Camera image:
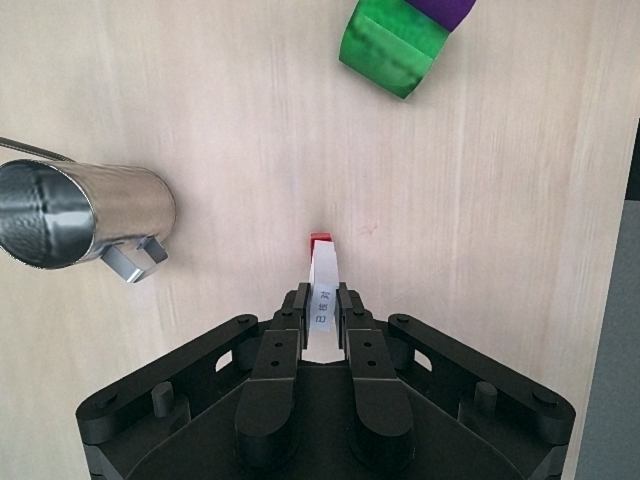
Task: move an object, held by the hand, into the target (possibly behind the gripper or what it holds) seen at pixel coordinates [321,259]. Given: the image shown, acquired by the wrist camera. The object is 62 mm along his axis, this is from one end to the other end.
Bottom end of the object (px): (321, 260)
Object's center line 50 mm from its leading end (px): (322, 296)
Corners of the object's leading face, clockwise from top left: (314, 239), (333, 242), (327, 279), (309, 277)
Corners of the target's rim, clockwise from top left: (311, 238), (330, 238), (331, 279), (312, 279)
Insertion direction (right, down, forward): [-0.01, -0.20, 0.98]
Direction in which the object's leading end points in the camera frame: [-0.01, -0.38, 0.92]

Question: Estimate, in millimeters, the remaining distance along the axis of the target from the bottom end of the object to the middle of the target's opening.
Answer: Hard to tell from this far: probably 0 to 19 mm. A closer look would help.
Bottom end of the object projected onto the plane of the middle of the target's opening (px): (321, 259)
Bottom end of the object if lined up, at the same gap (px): (321, 260)

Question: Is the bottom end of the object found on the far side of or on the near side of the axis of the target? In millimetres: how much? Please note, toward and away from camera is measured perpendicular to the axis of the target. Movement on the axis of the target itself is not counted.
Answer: 0 mm

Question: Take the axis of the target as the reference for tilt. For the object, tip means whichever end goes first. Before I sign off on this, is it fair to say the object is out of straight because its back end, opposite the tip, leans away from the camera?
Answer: Yes

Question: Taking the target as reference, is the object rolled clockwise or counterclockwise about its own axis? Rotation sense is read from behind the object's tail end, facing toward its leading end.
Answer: Clockwise

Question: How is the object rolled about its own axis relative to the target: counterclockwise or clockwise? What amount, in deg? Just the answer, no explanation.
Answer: Clockwise, 9 degrees

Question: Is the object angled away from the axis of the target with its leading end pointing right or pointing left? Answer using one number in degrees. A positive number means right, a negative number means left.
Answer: 1

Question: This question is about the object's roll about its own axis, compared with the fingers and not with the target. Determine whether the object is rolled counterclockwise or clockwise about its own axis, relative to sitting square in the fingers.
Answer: Clockwise

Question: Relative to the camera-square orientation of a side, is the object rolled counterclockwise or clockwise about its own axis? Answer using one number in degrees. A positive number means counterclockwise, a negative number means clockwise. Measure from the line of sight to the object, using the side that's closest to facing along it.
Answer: -10
